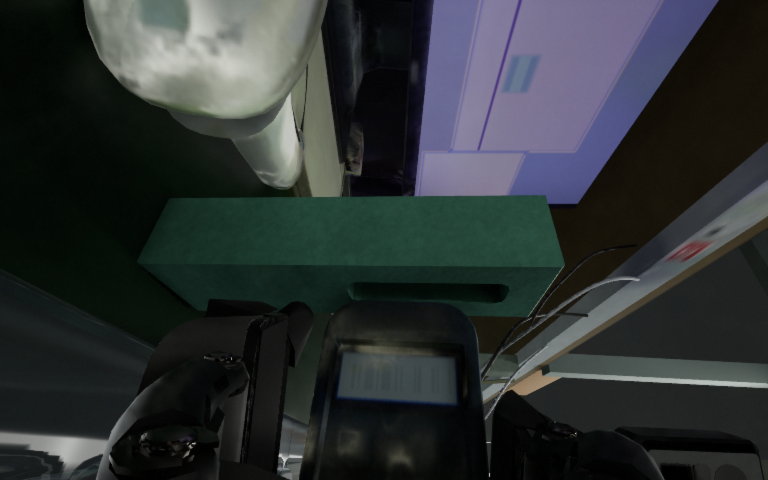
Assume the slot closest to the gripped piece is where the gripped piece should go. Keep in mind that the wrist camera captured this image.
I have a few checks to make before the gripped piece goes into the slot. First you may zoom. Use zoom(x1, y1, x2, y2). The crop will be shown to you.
zoom(170, 80, 570, 480)
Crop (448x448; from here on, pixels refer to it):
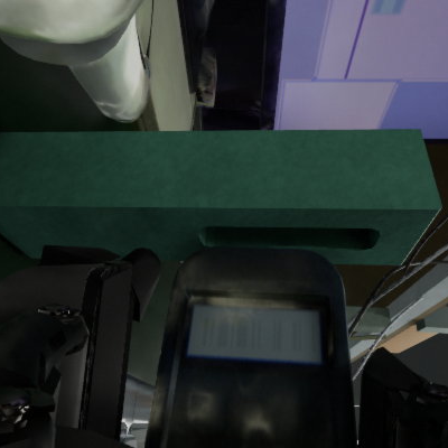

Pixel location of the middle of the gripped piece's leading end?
(258, 251)

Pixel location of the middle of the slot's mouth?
(287, 239)

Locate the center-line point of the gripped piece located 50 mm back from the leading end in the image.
(250, 428)

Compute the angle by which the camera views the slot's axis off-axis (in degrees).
64°

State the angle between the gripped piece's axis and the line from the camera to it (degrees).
65°

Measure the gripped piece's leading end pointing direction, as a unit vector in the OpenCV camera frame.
[0.07, -0.81, 0.58]

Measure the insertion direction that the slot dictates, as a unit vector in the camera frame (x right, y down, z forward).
[0.05, -0.83, 0.56]

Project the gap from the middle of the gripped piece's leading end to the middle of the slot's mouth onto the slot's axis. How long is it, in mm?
0.8 mm

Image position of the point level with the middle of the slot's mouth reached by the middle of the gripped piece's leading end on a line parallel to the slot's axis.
(258, 249)

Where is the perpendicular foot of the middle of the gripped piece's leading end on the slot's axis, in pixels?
(287, 241)

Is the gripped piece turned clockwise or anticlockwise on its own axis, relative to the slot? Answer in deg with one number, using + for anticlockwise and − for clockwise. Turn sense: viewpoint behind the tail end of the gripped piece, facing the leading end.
1

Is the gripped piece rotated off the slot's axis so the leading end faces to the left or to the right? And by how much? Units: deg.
Right, 1°

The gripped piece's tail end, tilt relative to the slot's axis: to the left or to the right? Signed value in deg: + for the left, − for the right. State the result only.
1

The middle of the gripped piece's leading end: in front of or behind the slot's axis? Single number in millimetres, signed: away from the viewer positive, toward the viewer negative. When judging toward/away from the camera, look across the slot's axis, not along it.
8.4

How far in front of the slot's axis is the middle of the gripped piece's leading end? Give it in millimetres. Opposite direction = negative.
-8.4

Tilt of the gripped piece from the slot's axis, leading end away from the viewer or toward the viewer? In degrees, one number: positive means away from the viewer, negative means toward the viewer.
1

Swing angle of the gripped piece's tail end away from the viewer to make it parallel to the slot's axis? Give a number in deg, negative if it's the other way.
1

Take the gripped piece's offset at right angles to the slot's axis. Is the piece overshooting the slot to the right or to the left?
left

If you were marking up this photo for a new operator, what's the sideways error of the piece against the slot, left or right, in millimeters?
Left, 9.1 mm
